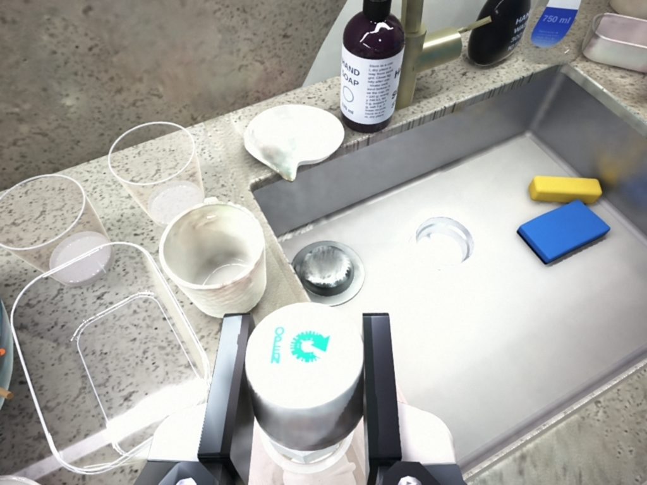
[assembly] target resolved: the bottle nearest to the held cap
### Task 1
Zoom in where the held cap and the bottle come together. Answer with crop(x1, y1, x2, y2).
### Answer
crop(190, 255, 420, 485)
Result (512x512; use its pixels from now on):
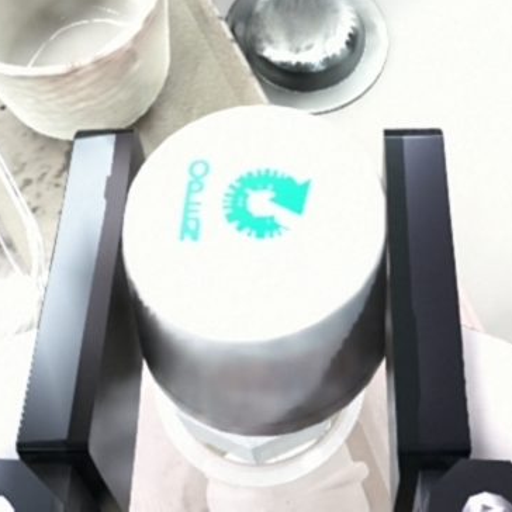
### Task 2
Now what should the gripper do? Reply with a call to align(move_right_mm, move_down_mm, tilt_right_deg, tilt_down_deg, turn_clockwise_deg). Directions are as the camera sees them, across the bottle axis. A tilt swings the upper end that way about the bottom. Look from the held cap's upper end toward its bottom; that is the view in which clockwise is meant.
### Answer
align(-1.9, 2.1, 1, 12, 0)
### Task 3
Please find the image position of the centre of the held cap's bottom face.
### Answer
(266, 305)
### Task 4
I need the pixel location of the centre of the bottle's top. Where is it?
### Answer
(253, 336)
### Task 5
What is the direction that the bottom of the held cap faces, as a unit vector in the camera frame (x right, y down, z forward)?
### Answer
[0.03, 0.69, 0.72]
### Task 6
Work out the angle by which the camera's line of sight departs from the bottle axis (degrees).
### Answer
12°
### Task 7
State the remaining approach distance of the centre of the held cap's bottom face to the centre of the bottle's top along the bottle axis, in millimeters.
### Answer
Unclear from nearly end-on: roughly 0 to 15 mm. A look from the side would help.
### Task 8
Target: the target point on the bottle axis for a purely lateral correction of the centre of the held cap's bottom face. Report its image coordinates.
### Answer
(251, 322)
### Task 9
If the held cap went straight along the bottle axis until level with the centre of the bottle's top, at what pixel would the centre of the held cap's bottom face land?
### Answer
(268, 320)
